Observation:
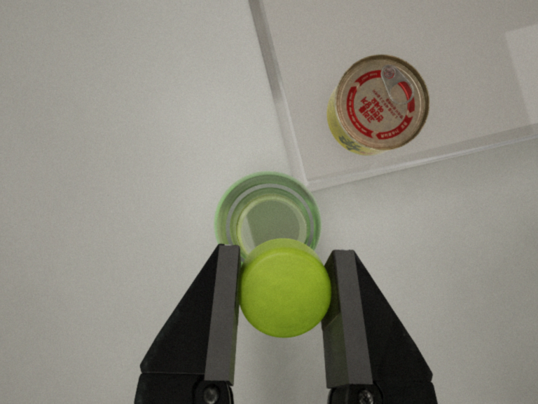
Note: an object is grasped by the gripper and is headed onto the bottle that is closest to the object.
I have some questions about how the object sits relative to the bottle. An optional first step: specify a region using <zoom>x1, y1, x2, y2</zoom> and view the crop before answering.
<zoom>170, 160, 390, 380</zoom>
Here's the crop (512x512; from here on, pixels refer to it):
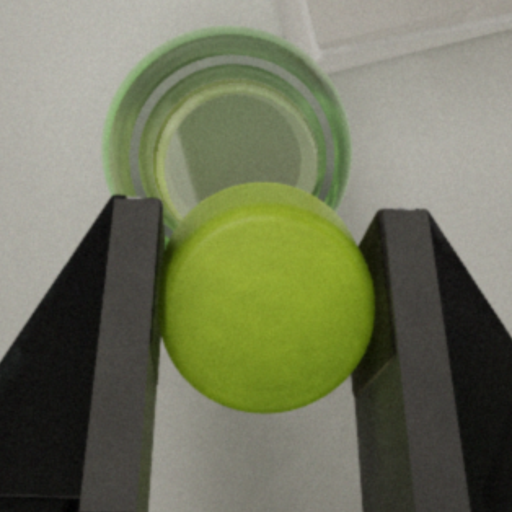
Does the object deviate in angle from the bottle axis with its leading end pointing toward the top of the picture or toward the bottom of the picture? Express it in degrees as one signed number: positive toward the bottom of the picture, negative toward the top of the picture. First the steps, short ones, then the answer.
Leading end at (261, 280)
10 mm back along its center line: (266, 307)
If it were straight, that would be at (267, 298)
The difference has a component of 10.0 px toward the bottom of the picture
At about 7.44 px/mm, that's 10.0 / 7.44 = 1.3 mm
Its tail end leans asin(1.3 / 10) = 7° that way, so its leading end points toward the top of the picture
Answer: -7
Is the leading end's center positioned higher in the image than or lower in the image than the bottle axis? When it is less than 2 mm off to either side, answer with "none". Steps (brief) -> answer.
Leading end at (261, 280), bottle at (240, 168)
Gap along the axis ≈ 15.0 mm
Pushed straight on, it lands at (253, 259)
Its miss has a component of 90.4 px toward the bottom of the picture
Scale that way ≈ 5.91 px/mm
Offset = 90.4 / 5.91 = 15.3 mm
Answer: lower
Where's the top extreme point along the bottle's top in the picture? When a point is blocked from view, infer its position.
(240, 92)
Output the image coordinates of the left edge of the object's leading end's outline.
(159, 281)
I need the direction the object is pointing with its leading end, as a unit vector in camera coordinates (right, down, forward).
[-0.03, -0.12, 0.99]
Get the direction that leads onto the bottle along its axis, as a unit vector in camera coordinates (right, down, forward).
[-0.04, 0.01, 1.00]
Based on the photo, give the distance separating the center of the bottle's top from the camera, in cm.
12.4 cm
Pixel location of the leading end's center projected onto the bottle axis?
(246, 177)
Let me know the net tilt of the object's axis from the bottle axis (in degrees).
8
